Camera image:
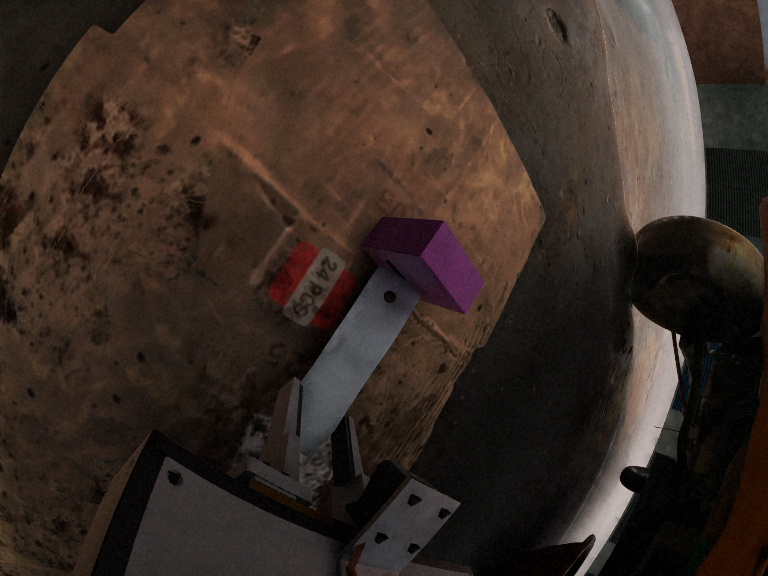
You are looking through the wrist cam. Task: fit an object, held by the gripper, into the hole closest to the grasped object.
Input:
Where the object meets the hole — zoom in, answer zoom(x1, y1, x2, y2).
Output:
zoom(270, 210, 510, 450)
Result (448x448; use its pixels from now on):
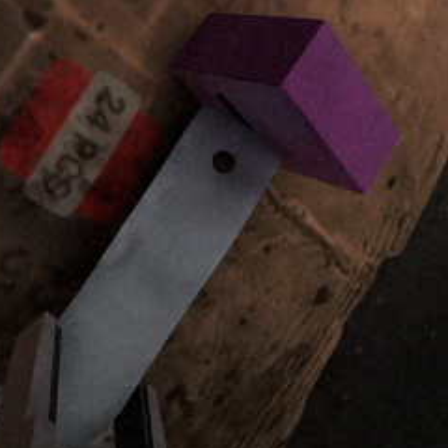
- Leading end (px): (247, 127)
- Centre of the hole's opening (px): (247, 126)
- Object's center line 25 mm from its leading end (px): (208, 187)
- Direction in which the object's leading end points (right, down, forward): [0.53, -0.78, 0.33]
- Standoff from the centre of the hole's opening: 1.0 mm
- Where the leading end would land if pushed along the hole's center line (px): (249, 125)
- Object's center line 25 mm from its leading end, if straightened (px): (205, 188)
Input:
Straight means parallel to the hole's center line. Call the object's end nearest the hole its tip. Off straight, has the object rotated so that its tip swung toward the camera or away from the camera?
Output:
Away from the camera
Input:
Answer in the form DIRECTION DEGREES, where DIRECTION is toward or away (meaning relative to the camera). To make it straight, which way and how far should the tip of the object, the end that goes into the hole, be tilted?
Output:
toward 5
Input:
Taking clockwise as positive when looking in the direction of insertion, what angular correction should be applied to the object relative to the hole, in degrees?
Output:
33°
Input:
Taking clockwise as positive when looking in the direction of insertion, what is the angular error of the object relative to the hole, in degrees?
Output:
-33°
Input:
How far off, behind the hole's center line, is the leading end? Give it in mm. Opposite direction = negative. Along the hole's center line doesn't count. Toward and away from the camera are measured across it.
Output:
-2.4
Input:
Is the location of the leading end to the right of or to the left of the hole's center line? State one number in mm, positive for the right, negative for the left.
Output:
+0.3
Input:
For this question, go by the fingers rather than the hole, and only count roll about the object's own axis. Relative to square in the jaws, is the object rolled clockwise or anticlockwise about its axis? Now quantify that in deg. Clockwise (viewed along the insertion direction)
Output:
19° anticlockwise
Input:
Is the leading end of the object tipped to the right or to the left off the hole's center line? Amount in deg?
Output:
1° left
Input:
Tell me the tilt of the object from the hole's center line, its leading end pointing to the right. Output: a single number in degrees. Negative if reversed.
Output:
-1
